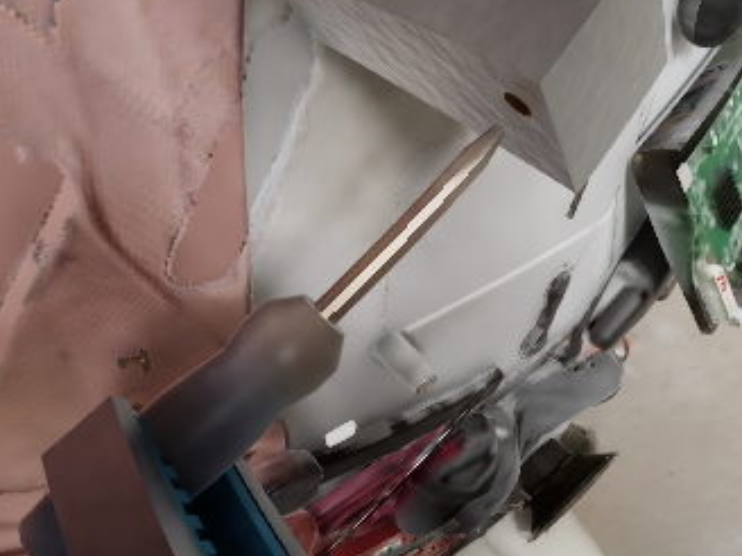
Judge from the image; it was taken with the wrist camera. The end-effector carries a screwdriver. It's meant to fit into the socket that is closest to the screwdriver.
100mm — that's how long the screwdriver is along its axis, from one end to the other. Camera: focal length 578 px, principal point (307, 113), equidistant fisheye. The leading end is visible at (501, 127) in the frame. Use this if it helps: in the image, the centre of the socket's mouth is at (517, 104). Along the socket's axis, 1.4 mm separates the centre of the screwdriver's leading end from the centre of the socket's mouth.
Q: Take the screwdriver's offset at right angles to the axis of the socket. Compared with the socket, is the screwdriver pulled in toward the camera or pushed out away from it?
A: Pushed out

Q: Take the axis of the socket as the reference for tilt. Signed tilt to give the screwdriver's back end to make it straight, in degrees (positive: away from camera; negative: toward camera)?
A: +2°

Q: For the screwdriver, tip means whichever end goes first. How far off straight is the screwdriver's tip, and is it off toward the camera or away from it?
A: 2°, away from the camera

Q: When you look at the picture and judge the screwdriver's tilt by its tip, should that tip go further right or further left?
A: The tip should go further left.
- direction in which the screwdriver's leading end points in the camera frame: [0.70, -0.71, 0.09]
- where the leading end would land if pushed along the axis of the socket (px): (507, 119)
